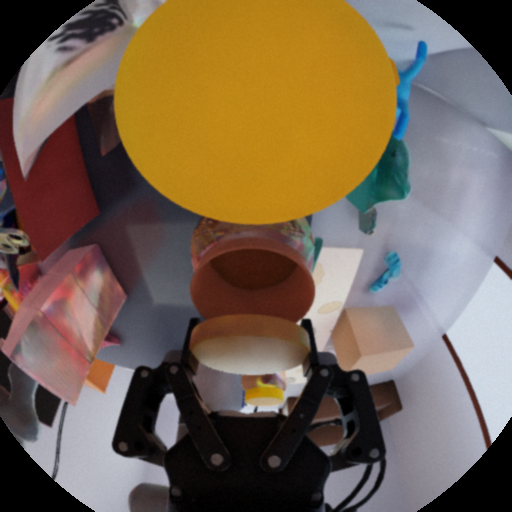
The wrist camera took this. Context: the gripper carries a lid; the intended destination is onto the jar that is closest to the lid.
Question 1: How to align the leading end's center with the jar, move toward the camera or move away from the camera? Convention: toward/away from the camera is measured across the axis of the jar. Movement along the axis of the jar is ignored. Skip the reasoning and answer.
toward
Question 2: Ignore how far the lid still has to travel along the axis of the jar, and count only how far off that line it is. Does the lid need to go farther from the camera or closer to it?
Closer to the camera, by 34.3 mm.
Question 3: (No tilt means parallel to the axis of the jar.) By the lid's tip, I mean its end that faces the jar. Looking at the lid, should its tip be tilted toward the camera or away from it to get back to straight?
away
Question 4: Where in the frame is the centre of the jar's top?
(252, 300)
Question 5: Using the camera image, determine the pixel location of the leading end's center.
(250, 344)
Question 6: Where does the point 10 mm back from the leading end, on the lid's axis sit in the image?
(249, 357)
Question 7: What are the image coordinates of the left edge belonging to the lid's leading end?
(192, 340)
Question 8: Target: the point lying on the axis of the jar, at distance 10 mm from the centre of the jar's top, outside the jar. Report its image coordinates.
(251, 313)
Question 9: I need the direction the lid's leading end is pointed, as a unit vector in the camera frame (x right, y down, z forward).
[0.01, -0.67, 0.74]
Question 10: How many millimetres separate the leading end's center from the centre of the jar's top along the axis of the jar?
9.2 mm
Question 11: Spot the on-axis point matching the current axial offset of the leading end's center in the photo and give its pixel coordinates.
(251, 312)
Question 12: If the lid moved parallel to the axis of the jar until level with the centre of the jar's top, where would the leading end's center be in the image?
(250, 333)
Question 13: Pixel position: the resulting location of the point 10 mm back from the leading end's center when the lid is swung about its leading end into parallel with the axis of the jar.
(249, 356)
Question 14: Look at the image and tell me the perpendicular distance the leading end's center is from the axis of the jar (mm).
34.3 mm
